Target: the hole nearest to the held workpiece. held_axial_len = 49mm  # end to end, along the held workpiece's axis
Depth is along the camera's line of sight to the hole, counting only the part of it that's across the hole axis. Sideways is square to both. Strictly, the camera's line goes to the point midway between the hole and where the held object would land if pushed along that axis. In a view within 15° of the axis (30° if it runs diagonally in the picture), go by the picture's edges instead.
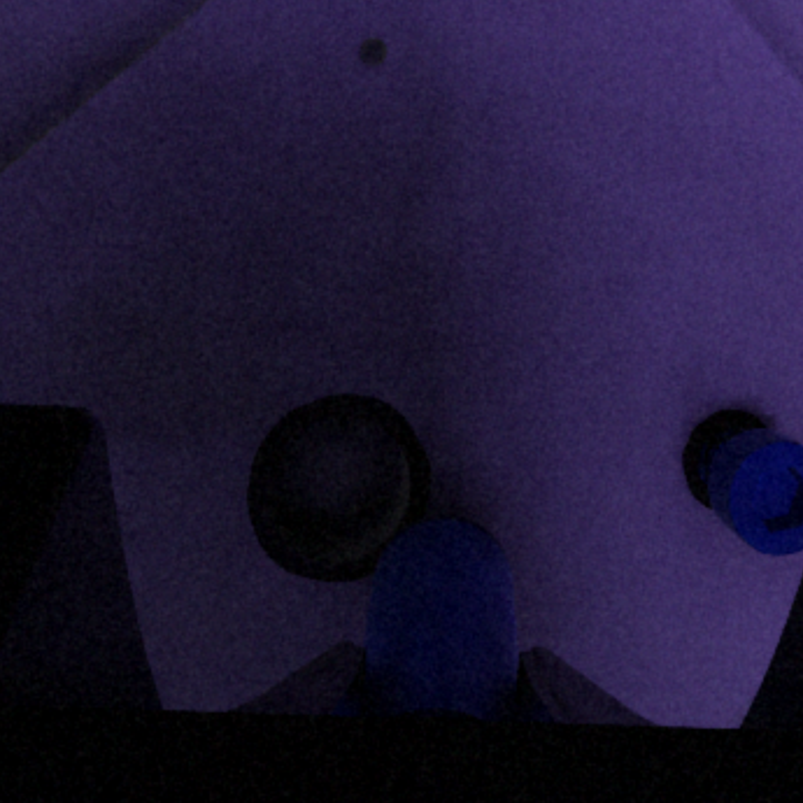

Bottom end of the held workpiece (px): (443, 582)
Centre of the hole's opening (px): (339, 489)
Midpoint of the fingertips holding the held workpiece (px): (432, 683)
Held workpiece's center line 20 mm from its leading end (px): (440, 656)
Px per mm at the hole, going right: 8.6
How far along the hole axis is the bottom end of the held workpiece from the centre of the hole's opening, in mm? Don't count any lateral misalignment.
Hard to tell from nearly end-on: probably 0 to 11 mm. A look from the side would help.
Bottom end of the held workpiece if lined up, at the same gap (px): (346, 506)
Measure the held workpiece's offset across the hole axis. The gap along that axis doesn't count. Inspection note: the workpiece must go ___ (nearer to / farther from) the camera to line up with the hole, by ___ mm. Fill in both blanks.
Nearer to, 13.0 mm
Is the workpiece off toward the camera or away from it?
away
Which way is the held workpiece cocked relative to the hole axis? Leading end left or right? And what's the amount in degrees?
10.4° right
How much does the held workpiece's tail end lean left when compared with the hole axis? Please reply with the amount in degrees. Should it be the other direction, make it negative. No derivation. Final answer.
+10.4
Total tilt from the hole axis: 10.4°
